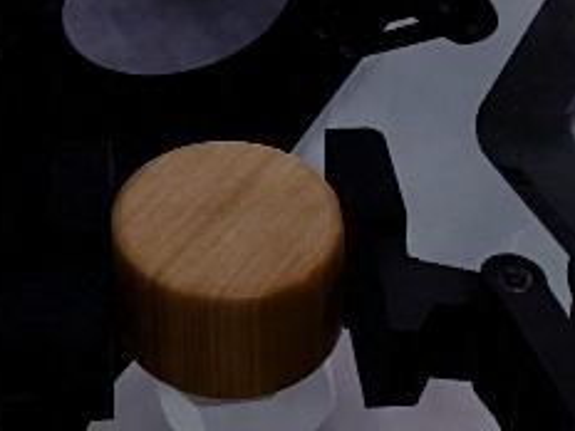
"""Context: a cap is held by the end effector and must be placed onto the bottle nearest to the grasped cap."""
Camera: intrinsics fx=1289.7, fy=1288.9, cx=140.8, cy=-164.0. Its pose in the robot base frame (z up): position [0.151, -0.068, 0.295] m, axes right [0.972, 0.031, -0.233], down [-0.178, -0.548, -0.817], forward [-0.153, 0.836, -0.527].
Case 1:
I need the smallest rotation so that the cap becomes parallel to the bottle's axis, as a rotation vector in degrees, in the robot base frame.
[9, -10, 0]
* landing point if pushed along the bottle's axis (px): (234, 326)

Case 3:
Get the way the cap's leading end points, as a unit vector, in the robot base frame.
[-0.17, -0.15, -0.97]
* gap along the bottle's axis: 3 mm
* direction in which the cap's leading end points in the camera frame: [0.05, 0.91, 0.41]
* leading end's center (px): (228, 310)
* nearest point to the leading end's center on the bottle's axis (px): (226, 308)

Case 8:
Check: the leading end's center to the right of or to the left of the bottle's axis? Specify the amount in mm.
0 mm

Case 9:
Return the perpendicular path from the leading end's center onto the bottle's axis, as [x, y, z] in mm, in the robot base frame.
[-0.3, 0.2, 0.0]

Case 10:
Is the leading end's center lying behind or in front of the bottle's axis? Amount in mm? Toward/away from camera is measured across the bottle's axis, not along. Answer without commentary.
0 mm

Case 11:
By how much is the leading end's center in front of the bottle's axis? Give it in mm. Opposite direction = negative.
0

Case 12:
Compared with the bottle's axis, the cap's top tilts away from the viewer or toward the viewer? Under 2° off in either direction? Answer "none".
away
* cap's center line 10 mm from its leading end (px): (226, 250)
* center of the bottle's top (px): (231, 325)

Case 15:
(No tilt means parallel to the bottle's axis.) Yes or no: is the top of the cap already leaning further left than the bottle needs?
no

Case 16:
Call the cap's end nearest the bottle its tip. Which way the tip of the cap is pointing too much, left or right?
It points too much to the left.
